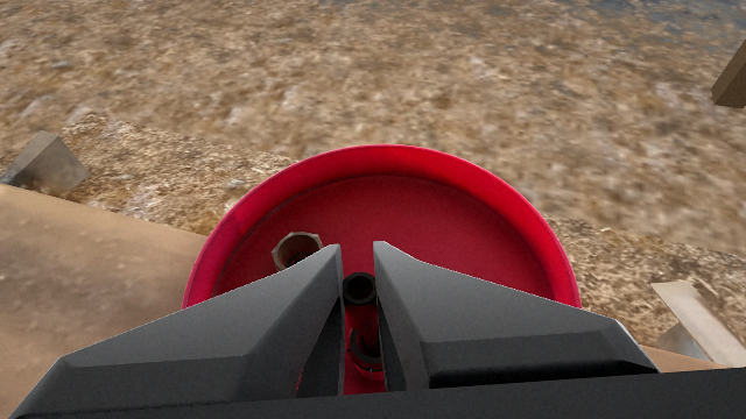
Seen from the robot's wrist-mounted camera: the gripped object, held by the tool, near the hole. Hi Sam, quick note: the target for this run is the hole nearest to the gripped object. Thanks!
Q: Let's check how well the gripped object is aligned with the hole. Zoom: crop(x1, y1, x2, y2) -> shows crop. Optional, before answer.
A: crop(310, 260, 430, 380)
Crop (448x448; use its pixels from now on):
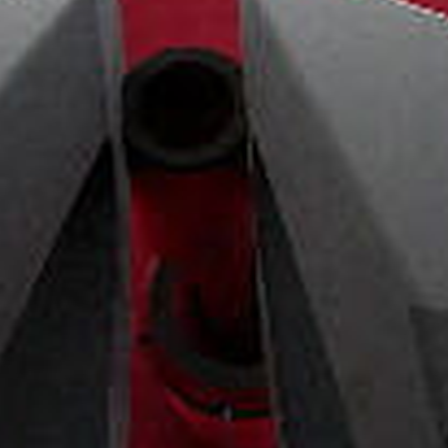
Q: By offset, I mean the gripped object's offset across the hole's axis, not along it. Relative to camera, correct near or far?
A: Near
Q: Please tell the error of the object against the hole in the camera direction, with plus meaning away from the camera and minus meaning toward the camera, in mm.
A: +4.5 mm
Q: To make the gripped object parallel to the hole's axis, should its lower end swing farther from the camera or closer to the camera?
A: farther
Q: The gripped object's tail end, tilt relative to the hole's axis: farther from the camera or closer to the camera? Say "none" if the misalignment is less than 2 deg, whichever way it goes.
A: farther
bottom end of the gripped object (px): (198, 210)
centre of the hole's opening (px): (240, 296)
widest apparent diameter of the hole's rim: 139 px
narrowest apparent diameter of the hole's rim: 133 px
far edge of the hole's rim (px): (232, 230)
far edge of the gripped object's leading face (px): (191, 151)
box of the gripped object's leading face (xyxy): [131, 150, 264, 272]
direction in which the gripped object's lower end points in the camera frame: [0.04, 0.64, 0.77]
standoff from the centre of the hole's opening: 6.3 mm
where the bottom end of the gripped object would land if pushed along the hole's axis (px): (202, 243)
